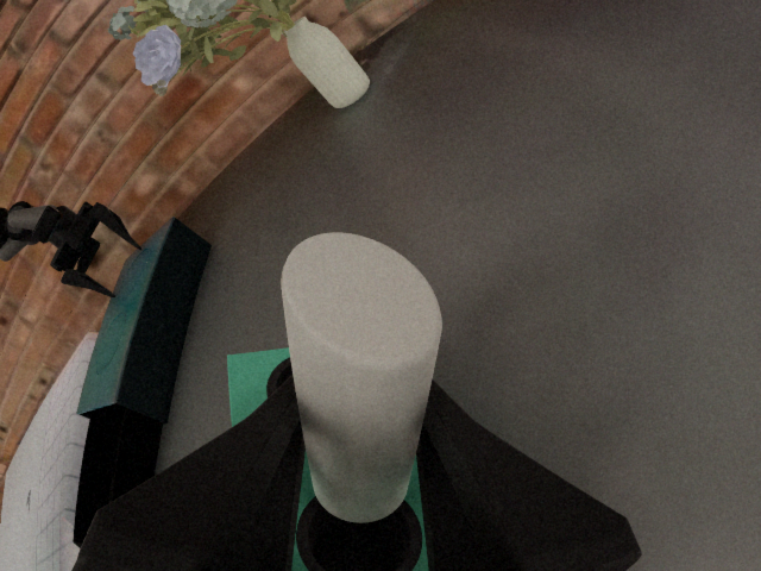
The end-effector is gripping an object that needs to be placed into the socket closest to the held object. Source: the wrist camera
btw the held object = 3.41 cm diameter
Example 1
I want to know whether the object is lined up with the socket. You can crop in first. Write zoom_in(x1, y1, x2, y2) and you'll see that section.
zoom_in(270, 151, 690, 571)
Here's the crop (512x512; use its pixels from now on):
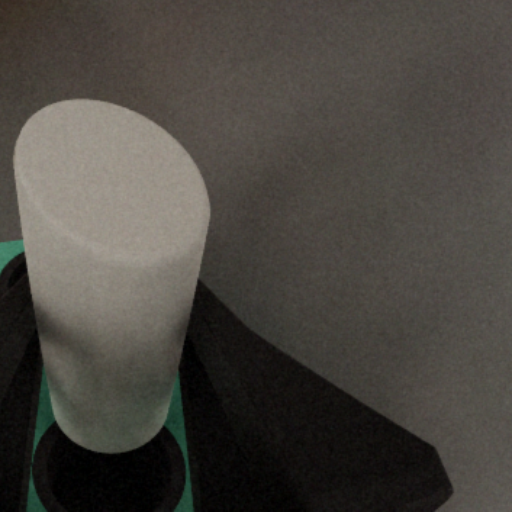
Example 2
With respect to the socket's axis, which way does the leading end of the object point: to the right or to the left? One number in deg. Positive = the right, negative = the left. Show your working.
Leading end at [110, 403]
50 mm back along its center line: [112, 298]
If it were straight, that would be at [126, 307]
The difference has a component of 15.9 px to the left
At about 4.66 px/mm, that's 15.9 / 4.66 = 3.4 mm
Its rear end leans asin(3.4 / 50) = 4° that way, so its leading end points to the right
Answer: 4
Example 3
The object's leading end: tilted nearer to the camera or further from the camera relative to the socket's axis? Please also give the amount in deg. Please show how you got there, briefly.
If it were straight, the object would be seen about 25° from end-on
It's seen about 27° from end-on
Its rear end leans 27 - 25 = 2° further from the camera, so its leading end points nearer to the camera
Answer: 2° nearer
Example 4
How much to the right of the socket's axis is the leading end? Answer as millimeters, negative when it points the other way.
-3.6
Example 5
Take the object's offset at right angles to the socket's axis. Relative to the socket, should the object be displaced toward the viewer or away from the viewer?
Toward the viewer
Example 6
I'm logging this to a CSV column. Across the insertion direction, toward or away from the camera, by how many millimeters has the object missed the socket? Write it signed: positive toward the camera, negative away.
-19.8
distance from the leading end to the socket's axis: 20.1 mm
